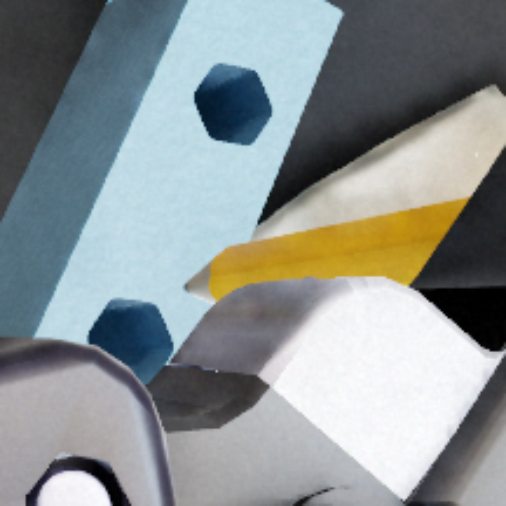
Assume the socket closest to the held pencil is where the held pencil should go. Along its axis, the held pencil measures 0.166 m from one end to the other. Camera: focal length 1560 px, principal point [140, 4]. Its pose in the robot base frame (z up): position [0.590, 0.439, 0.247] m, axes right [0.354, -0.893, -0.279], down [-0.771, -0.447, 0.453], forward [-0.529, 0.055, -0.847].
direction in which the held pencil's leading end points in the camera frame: [-0.39, 0.23, 0.89]
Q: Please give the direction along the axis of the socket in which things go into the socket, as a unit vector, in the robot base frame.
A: [-0.78, 0.28, -0.55]
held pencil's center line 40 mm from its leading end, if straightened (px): [352, 260]
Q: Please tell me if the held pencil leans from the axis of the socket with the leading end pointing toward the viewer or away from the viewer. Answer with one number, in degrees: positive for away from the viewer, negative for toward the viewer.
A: -0.9
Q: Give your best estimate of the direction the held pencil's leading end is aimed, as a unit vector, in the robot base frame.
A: [-0.79, 0.29, -0.54]
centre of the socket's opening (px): [130, 342]
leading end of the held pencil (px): [186, 287]
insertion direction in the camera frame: [-0.37, 0.23, 0.90]
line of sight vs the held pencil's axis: 24.8°
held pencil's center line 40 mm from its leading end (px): [357, 261]
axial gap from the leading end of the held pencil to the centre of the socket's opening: 21 mm
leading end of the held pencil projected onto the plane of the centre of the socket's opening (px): [121, 298]
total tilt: 0.9°
